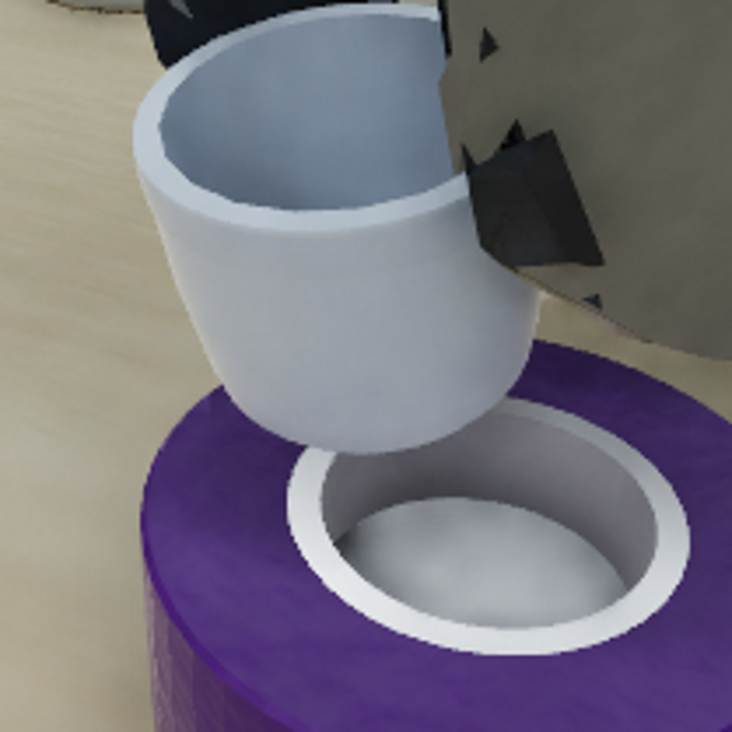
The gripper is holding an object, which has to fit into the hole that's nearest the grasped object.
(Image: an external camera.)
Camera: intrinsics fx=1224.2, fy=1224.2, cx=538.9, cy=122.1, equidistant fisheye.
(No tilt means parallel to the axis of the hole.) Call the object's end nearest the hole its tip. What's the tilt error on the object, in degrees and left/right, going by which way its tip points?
10° right
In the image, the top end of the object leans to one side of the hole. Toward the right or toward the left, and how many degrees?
Toward the left, 10°
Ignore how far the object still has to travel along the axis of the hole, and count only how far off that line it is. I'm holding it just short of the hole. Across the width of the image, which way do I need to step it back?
To the right.
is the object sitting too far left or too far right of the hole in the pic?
too far left
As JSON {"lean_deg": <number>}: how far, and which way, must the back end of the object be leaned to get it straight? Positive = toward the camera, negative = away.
{"lean_deg": -11}
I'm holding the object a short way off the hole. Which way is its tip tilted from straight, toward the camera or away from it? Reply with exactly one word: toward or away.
away
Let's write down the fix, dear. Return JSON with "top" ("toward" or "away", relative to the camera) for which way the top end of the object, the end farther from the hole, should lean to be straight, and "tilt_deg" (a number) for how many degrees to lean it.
{"top": "away", "tilt_deg": 11}
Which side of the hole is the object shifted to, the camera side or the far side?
The far side, 1.7 mm.
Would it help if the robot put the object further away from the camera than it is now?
No
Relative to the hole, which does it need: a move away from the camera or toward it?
toward
